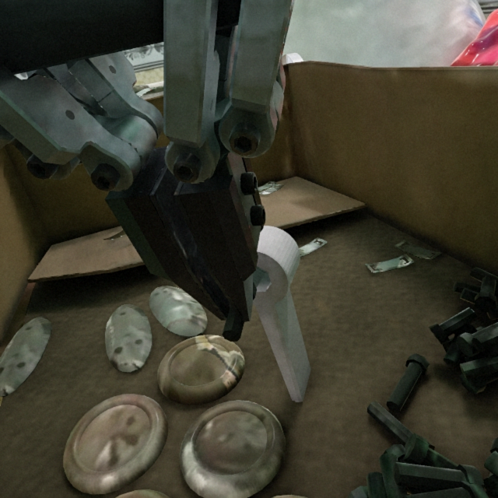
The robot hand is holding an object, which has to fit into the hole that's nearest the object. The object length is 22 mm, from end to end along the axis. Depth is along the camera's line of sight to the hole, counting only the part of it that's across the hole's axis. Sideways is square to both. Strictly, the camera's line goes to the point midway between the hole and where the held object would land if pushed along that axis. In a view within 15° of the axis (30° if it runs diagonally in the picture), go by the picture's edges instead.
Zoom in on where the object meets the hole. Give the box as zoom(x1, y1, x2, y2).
zoom(190, 240, 310, 360)
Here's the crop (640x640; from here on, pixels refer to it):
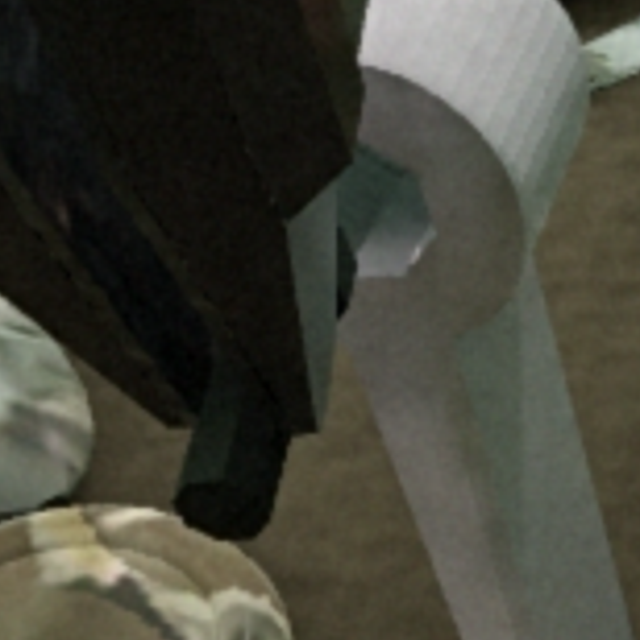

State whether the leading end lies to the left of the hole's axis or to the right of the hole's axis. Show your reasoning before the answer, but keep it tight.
Leading end at [290, 253], hole at [351, 211]
Gap along the axis ≈ 7.0 mm
Pushed straight in, it lands at [324, 195]
Its miss has a component of 32.0 px left
Scale that way ≈ 14.42 px/mm
Offset = 32.0 / 14.42 = 2.2 mm
Answer: Left

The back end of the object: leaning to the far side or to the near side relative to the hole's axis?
Far side

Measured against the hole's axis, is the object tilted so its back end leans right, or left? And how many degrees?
Right, 11 deg

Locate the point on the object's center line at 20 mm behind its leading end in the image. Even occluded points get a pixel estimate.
[226, 491]

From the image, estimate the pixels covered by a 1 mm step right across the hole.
14.4

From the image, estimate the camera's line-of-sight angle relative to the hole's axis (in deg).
40 deg

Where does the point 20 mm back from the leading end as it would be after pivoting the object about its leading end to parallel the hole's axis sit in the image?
[177, 446]

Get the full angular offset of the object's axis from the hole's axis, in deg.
12 deg
